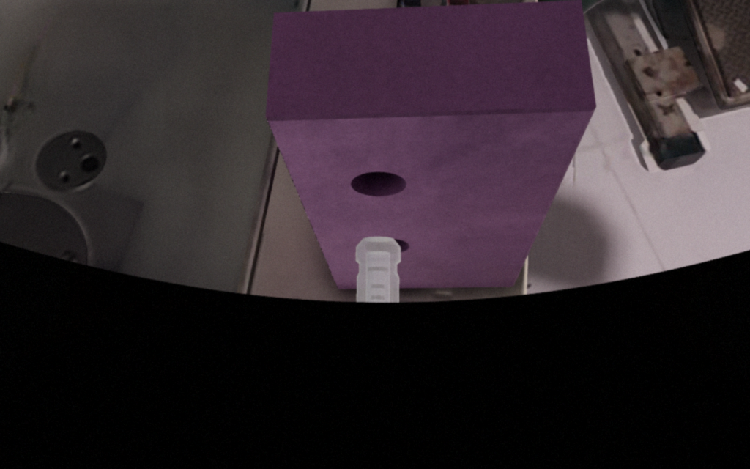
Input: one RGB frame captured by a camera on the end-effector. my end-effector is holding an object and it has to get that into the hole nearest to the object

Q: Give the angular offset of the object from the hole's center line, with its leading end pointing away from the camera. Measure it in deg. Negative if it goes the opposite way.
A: -11

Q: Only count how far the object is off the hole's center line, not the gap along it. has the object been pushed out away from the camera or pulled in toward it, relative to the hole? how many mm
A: pushed out away from the camera, 6.3 mm

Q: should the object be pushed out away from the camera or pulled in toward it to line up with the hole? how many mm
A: pulled in toward the camera, 6.3 mm

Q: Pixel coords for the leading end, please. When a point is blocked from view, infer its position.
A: [378, 239]

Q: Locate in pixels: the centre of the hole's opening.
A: [378, 184]

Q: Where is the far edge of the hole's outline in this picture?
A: [378, 196]

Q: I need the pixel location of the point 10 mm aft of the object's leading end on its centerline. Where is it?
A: [378, 284]

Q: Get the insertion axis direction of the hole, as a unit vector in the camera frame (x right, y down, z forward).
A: [0.01, -0.93, 0.37]

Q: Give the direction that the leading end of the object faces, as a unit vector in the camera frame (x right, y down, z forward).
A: [0.01, -0.98, 0.18]

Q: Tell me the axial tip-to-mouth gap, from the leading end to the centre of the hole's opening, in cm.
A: 1.05 cm

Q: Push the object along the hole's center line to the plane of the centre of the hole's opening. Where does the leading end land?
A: [378, 196]

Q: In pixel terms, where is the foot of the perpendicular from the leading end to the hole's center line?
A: [378, 228]
